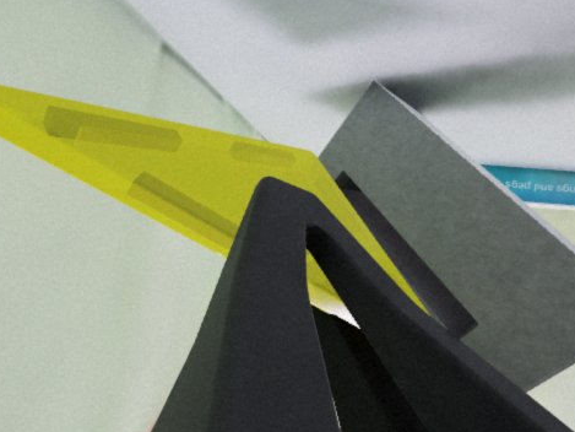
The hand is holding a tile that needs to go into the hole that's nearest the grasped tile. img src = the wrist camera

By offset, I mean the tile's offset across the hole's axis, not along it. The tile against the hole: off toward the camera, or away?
toward the camera
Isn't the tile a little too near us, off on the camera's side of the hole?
Yes
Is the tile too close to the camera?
Yes.
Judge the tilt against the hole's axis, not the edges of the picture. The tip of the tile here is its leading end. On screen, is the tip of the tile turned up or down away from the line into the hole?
up
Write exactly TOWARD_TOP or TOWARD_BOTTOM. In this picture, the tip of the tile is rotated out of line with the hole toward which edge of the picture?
TOWARD_TOP
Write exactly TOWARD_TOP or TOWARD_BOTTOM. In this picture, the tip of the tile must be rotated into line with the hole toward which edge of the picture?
TOWARD_BOTTOM
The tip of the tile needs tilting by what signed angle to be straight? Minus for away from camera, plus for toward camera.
+2°
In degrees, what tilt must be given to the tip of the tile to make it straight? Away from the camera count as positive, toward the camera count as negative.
-2°
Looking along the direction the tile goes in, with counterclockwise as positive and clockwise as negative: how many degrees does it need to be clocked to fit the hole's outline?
6°
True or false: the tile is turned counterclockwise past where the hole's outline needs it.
False
